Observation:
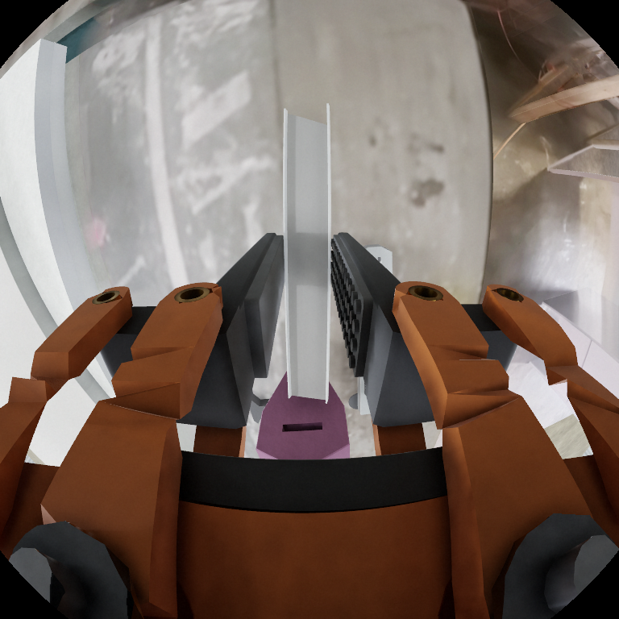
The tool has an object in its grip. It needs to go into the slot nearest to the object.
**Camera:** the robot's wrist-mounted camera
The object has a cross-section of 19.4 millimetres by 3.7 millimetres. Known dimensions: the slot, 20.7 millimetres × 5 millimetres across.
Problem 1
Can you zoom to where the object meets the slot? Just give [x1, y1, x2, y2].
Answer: [220, 270, 430, 480]
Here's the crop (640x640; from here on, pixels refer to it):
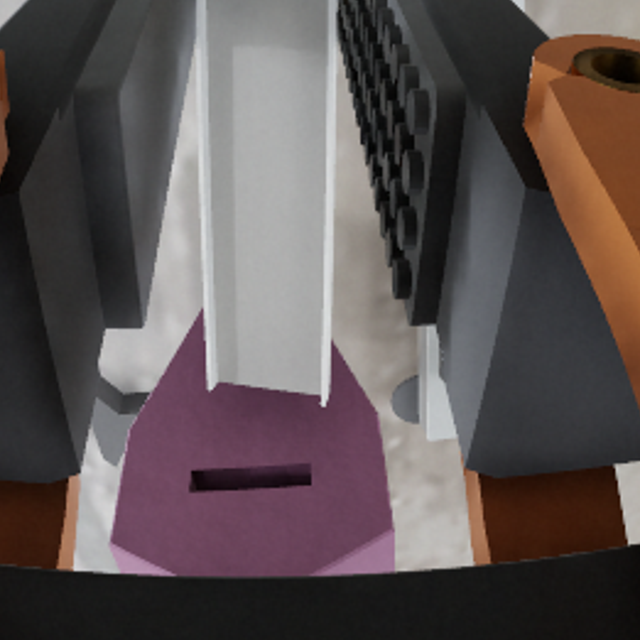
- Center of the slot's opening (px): (250, 478)
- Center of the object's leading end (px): (268, 392)
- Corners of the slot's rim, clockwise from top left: (191, 470), (310, 462), (311, 485), (189, 492)
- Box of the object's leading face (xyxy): [208, 378, 329, 406]
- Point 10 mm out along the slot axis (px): (242, 440)
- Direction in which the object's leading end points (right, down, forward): [0.00, 0.96, 0.26]
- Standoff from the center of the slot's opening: 15.6 mm
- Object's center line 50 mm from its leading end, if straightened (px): (227, 115)
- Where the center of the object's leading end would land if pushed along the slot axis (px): (278, 453)
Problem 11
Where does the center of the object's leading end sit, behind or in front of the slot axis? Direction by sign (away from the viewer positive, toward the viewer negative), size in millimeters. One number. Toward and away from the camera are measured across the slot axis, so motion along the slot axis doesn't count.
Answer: 4.5
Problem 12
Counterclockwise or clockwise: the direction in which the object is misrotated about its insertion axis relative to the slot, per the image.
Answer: clockwise
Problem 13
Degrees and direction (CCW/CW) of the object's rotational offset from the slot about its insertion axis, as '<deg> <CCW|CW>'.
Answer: 13.6 CW
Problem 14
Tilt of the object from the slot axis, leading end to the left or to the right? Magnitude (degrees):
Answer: Left, 7.1 degrees
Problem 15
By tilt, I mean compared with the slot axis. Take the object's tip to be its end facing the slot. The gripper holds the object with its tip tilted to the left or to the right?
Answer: The tip is tilted to the left.
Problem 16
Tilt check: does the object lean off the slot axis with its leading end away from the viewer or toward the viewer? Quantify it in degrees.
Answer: Toward, 10.0 degrees
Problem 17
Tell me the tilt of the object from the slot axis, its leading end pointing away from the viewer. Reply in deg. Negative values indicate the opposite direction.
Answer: -10.0
